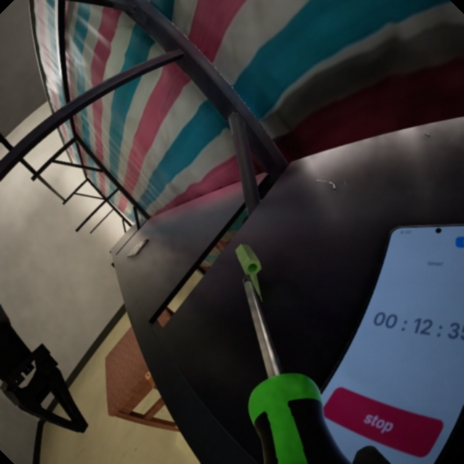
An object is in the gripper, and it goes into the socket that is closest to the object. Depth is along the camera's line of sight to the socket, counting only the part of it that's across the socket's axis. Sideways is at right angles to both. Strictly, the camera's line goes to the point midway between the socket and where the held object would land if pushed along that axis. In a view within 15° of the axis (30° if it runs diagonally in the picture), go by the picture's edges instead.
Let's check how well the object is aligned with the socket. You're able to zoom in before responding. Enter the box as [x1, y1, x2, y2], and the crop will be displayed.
[210, 210, 310, 310]
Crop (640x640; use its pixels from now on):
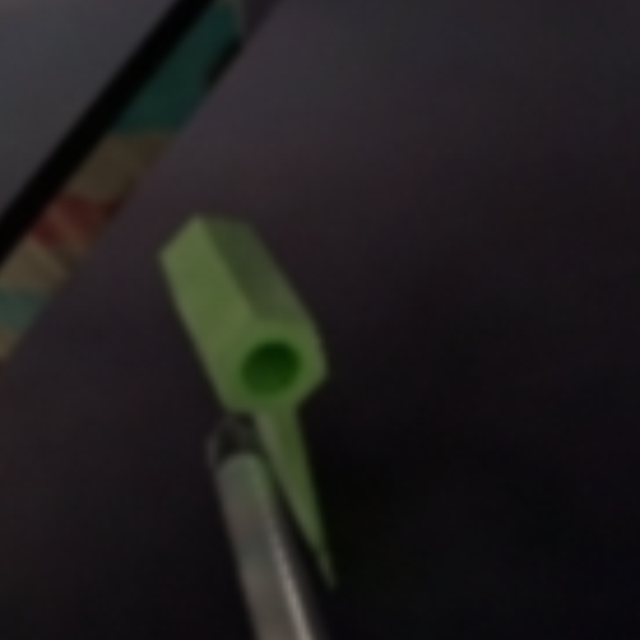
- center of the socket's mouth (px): (271, 368)
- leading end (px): (226, 424)
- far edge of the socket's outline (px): (282, 391)
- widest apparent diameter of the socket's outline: 62 px
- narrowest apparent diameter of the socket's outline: 51 px
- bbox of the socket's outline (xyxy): [241, 341, 300, 395]
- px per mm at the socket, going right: 8.5
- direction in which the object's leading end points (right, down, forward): [-0.05, -0.17, 0.98]
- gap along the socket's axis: 1.6 mm
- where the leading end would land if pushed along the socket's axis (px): (223, 418)
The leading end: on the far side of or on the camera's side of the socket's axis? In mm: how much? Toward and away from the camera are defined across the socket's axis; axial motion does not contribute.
far side, 3.2 mm
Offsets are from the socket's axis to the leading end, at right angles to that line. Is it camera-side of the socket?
No.
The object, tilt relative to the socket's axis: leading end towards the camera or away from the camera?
away
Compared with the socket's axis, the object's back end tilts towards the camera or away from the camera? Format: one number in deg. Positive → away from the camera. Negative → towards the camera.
-13
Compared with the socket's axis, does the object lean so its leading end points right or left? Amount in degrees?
right, 3 degrees
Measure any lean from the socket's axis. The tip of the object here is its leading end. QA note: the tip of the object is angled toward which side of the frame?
Right
